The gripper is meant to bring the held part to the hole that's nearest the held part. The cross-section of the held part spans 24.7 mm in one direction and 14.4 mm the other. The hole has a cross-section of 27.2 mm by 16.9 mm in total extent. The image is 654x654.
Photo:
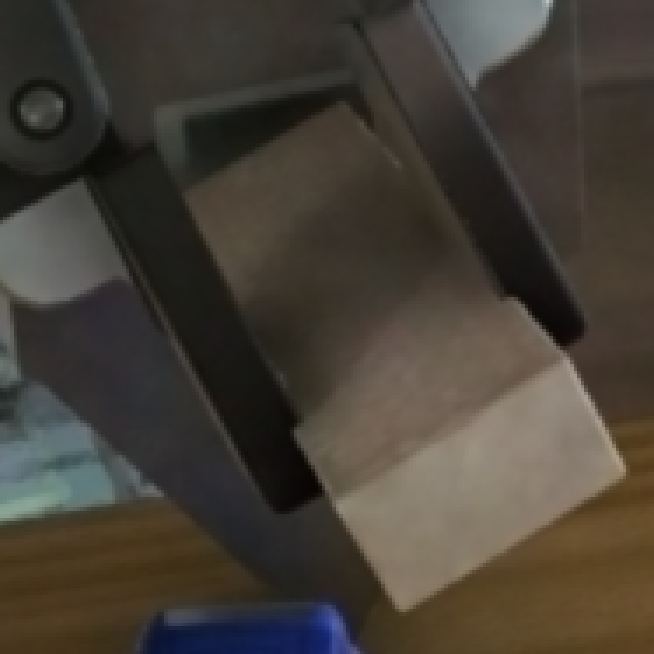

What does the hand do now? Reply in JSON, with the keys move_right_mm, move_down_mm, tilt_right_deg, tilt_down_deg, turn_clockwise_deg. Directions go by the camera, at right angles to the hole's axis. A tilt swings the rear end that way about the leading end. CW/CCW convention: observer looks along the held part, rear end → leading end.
{"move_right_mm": 5.6, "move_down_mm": -0.7, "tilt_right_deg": 2, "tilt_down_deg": 4, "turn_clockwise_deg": 21}
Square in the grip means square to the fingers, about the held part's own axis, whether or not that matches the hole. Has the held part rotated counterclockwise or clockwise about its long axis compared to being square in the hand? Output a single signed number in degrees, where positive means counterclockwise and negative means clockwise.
2
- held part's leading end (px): [276, 201]
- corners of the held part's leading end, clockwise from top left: [153, 207], [342, 97], [395, 197], [211, 305]
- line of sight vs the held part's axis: 25°
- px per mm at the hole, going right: 8.2
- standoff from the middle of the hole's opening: 9 mm
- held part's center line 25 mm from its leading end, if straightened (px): [344, 297]
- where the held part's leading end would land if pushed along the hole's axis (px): [255, 171]
